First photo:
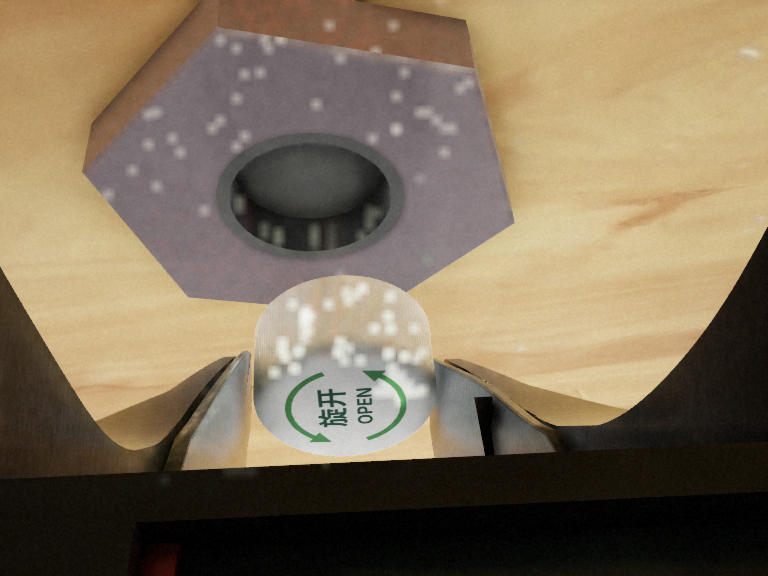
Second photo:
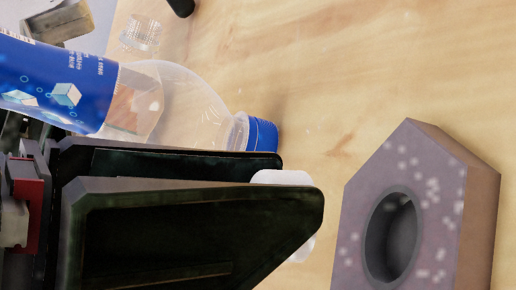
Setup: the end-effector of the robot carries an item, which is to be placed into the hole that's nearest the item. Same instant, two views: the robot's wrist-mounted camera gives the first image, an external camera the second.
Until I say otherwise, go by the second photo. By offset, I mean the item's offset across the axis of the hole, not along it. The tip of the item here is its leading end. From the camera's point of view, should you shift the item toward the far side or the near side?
The near side
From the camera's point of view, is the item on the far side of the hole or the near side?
The far side
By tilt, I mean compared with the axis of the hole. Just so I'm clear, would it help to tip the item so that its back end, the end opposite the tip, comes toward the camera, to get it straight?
Yes
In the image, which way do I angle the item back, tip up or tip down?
Tip down
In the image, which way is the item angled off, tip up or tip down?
Tip up
